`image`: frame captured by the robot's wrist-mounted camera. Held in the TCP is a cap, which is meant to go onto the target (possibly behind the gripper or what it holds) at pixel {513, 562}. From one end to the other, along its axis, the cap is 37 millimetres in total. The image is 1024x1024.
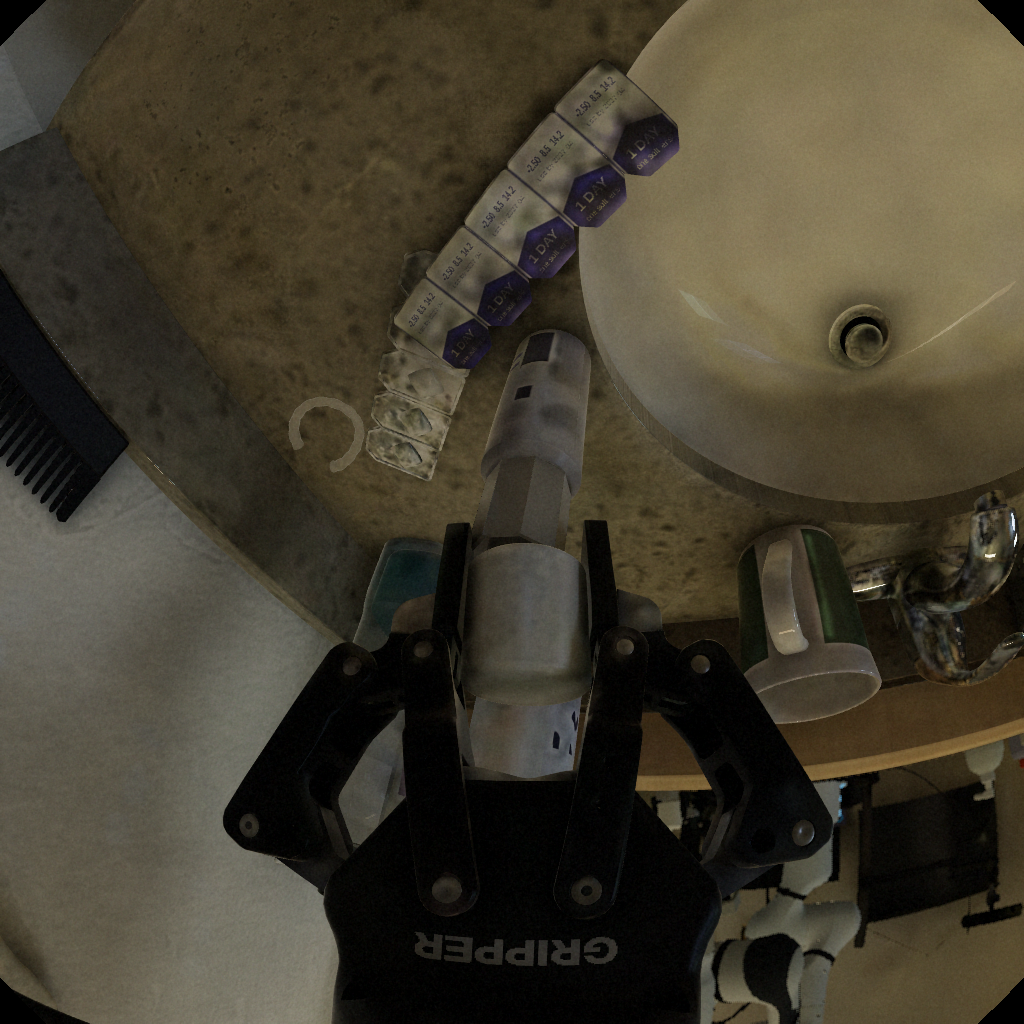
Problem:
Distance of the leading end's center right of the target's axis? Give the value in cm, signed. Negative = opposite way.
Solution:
0.45
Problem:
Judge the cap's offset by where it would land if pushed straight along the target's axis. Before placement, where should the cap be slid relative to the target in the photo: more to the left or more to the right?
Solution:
It should be slid more to the left.
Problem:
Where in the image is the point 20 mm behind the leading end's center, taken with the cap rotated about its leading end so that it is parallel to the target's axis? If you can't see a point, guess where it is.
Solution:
(515,632)
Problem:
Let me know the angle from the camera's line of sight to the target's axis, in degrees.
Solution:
56
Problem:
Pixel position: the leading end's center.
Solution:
(526,573)
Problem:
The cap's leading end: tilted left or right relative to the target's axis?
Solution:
Left
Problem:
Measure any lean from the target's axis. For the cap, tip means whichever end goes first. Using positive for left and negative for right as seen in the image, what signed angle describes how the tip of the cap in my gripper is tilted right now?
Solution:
7°
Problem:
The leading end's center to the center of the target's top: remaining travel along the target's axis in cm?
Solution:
0.46 cm
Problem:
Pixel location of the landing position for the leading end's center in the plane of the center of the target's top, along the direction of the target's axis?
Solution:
(528,560)
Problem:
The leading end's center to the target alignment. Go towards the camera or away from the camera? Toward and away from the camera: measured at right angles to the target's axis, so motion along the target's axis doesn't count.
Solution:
Away
